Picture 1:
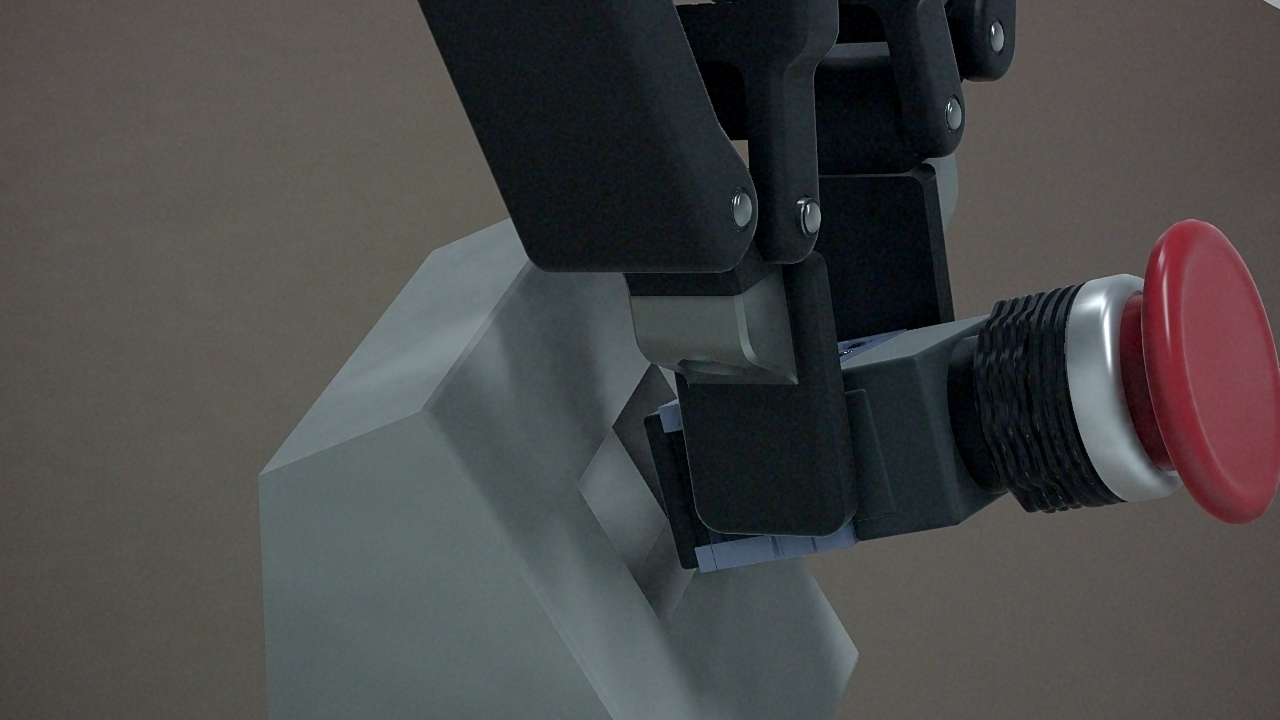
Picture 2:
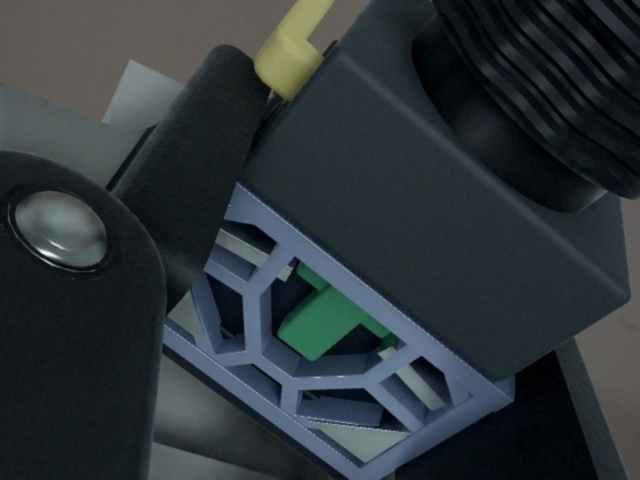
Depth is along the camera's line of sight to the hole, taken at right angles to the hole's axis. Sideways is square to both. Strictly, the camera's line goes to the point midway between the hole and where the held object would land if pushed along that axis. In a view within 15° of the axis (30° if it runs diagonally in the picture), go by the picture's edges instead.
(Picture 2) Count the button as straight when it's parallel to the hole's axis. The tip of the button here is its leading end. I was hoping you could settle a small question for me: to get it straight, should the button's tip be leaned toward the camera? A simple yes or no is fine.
No
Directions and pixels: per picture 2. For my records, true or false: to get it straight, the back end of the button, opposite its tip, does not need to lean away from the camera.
True
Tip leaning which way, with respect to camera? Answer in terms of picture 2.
Toward the camera.
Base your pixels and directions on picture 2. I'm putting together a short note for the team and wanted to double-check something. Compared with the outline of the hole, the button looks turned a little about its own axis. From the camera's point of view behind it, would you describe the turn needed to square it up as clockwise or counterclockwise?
Counterclockwise
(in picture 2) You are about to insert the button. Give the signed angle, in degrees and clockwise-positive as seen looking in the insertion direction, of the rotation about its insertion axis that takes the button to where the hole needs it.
-18.5°
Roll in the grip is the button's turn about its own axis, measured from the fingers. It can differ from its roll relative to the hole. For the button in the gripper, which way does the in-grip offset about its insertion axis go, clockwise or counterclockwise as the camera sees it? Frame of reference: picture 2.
clockwise
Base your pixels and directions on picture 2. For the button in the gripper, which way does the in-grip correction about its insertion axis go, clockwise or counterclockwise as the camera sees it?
counterclockwise
